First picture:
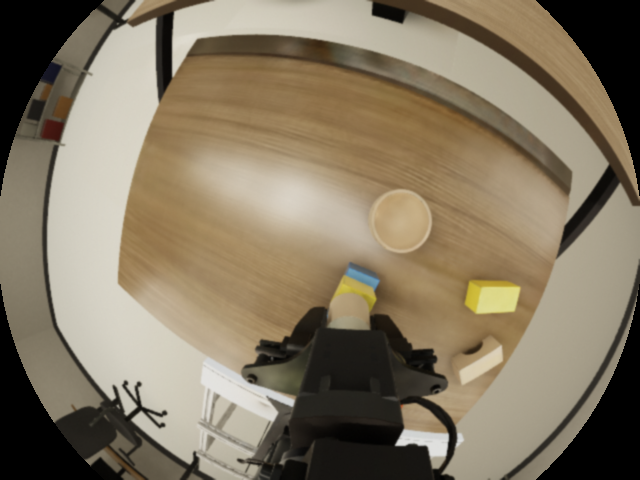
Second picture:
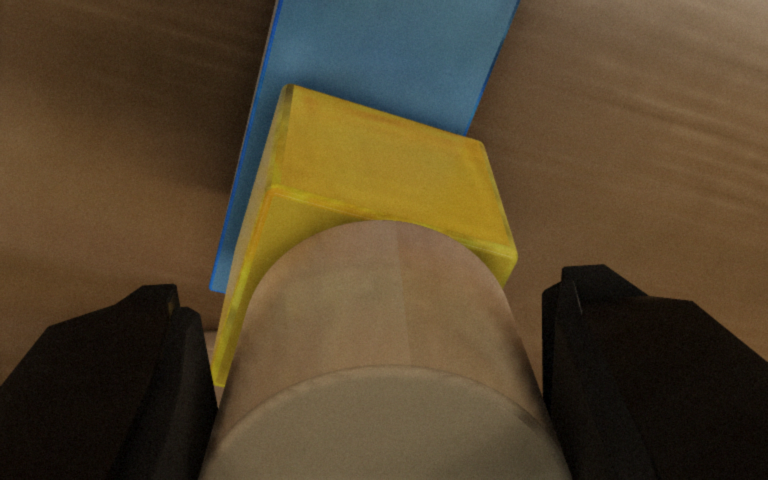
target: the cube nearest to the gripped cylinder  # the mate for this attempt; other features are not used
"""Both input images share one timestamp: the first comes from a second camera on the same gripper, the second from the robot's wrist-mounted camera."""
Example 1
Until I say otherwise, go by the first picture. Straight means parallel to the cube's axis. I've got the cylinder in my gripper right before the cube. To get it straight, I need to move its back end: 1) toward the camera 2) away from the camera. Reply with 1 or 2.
1
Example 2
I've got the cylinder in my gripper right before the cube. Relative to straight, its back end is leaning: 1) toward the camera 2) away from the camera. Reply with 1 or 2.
2
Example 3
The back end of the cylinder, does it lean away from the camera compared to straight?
Yes
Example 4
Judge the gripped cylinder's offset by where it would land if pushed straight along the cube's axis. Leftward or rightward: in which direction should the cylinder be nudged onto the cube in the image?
Rightward
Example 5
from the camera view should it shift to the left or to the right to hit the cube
to the right
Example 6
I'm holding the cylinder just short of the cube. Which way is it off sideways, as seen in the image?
Left.
